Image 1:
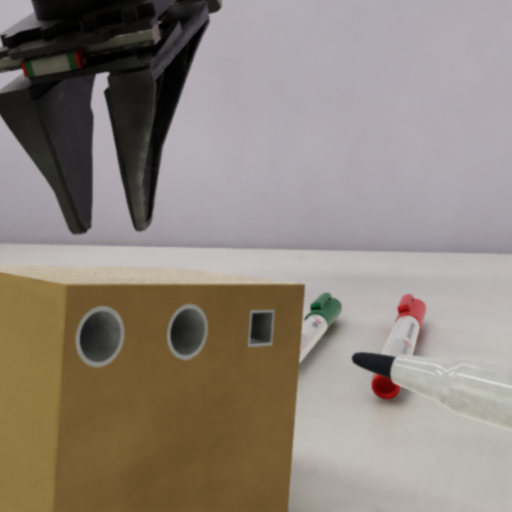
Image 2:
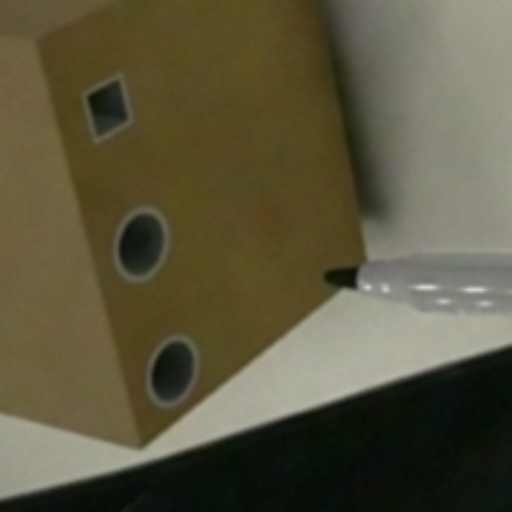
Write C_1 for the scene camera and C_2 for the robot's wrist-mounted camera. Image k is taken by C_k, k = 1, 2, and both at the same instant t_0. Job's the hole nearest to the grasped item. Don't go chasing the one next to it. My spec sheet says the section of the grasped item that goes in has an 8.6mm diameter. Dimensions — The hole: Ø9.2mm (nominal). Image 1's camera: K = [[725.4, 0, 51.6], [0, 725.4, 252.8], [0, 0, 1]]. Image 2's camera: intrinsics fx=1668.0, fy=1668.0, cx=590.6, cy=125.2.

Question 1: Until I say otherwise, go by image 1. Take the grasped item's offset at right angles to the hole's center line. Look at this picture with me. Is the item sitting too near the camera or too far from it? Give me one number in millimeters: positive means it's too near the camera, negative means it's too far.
-1 mm

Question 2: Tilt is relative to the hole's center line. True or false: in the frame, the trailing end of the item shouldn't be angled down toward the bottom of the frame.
True

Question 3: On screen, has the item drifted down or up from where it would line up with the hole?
Up

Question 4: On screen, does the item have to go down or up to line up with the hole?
Down

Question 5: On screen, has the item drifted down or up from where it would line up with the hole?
Up

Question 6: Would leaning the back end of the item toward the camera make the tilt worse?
No

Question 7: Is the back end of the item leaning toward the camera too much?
No
